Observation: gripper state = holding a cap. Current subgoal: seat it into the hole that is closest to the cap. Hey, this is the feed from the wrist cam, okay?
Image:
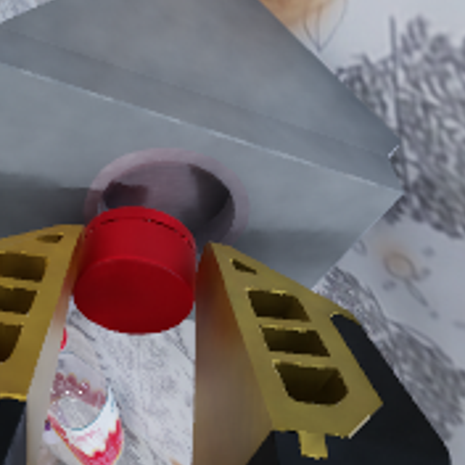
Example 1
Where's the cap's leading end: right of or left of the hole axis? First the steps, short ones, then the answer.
Leading end at (137, 248), hole at (165, 214)
Gap along the axis ≈ 5.8 mm
Pushed straight in, it lands at (138, 232)
Its miss has a component of 26.0 px left
Scale that way ≈ 3.88 px/mm
Offset = 26.0 / 3.88 = 6.7 mm
Answer: left

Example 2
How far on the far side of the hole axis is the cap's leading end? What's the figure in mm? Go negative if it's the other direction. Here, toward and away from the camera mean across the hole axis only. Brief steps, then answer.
Leading end at (137, 248), hole at (165, 214)
Gap along the axis ≈ 5.8 mm
Pushed straight in, it lands at (138, 232)
Its miss has a component of 17.8 px farther from the camera
Scale that way ≈ 2.74 px/mm
Offset = 17.8 / 2.74 = 6.5 mm
Answer: 6.5
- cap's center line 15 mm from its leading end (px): (132, 295)
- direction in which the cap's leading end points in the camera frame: [0.10, -0.70, 0.71]
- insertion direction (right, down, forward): [0.04, -0.71, 0.70]
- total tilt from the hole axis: 3°
